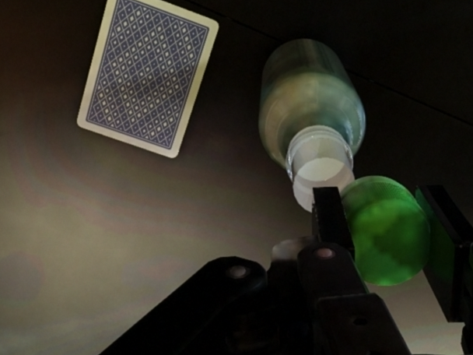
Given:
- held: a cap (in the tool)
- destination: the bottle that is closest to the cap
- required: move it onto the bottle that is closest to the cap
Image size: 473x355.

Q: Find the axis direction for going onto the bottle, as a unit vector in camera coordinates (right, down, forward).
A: [-0.01, -0.36, 0.93]

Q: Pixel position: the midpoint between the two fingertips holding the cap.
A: (375, 216)

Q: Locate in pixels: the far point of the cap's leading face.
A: (382, 252)

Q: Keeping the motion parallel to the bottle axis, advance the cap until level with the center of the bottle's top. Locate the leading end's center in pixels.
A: (363, 187)

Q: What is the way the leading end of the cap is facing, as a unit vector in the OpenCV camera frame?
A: [-0.02, -0.24, 0.97]

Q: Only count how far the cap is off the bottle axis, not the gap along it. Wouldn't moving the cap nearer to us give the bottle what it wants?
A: Yes

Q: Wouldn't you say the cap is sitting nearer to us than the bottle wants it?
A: No

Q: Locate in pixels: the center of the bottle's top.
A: (324, 186)

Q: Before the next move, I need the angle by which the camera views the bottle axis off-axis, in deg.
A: 24 degrees

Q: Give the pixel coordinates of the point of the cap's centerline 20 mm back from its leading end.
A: (385, 240)

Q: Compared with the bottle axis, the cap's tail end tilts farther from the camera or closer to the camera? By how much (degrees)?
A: closer, 7 degrees

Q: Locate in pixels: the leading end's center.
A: (372, 215)

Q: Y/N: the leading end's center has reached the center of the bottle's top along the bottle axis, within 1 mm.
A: no

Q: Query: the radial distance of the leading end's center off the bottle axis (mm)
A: 13 mm
